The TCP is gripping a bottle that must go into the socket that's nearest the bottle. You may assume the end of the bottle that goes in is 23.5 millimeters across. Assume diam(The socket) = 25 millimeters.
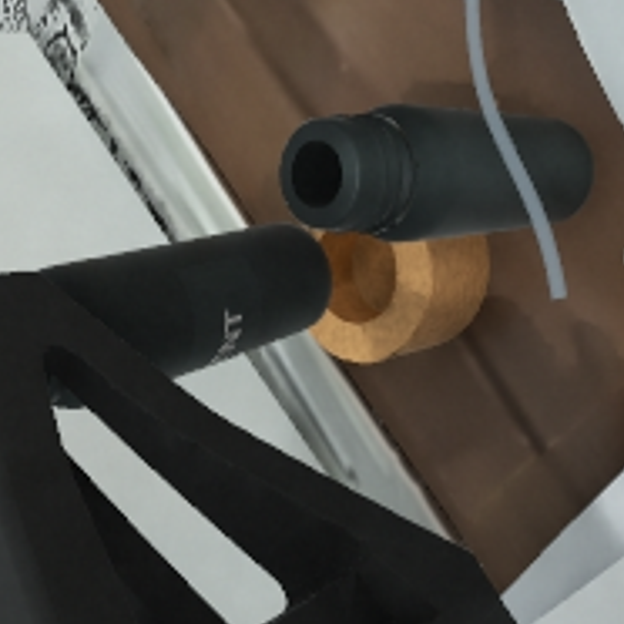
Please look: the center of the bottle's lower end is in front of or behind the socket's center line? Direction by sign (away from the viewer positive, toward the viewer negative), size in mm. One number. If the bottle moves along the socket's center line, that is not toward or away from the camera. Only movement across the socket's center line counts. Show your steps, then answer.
Leading end at (290, 276), socket at (353, 270)
Gap along the axis ≈ 23.4 mm
Pushed straight in, it lands at (359, 267)
Its miss has a component of 6.1 px toward the viewer
Scale that way ≈ 3.33 px/mm
Offset = 6.1 / 3.33 = 1.8 mm
=> -1.8
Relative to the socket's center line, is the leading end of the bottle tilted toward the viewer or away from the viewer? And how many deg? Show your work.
Leading end at (290, 276)
50 mm back along its center line: (113, 324)
If it were straight, that would be at (89, 299)
The difference has a component of 18.8 px toward the viewer
At about 3.21 px/mm, that's 18.8 / 3.21 = 5.9 mm
Its back end leans asin(5.9 / 50) = 7° that way, so its leading end points away from the viewer
=> Away, 7°
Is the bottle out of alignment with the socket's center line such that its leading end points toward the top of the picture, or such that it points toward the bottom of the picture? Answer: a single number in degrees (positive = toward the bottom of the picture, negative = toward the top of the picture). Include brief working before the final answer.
Leading end at (290, 276)
50 mm back along its center line: (113, 324)
If it were straight, that would be at (89, 299)
The difference has a component of 27.6 px toward the bottom of the picture
At about 5.83 px/mm, that's 27.6 / 5.83 = 4.7 mm
Its back end leans asin(4.7 / 50) = 5° that way, so its leading end points toward the top of the picture
=> -5
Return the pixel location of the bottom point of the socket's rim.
(360, 324)
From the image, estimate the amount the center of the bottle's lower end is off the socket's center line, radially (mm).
1.9 mm
